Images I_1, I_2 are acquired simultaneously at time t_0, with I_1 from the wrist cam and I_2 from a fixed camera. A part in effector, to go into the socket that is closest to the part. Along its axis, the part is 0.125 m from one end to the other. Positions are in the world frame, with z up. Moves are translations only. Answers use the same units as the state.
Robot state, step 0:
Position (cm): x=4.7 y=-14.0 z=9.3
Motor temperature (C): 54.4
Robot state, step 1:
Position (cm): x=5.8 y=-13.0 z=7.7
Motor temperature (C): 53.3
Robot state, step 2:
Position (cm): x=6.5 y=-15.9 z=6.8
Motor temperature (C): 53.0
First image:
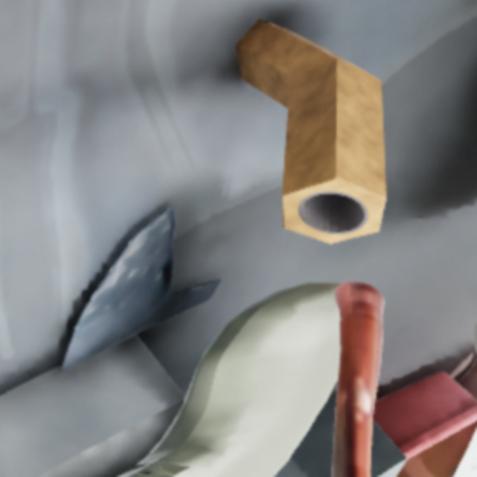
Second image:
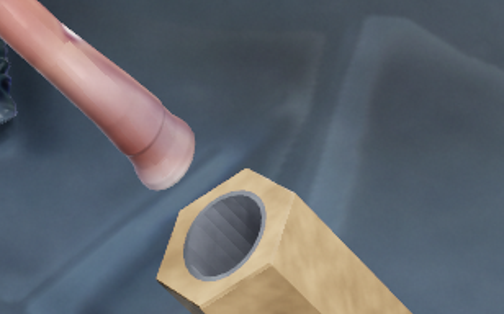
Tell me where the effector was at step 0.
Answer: x=4.7 y=-14.0 z=9.3
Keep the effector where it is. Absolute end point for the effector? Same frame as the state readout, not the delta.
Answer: x=6.5 y=-15.9 z=6.8
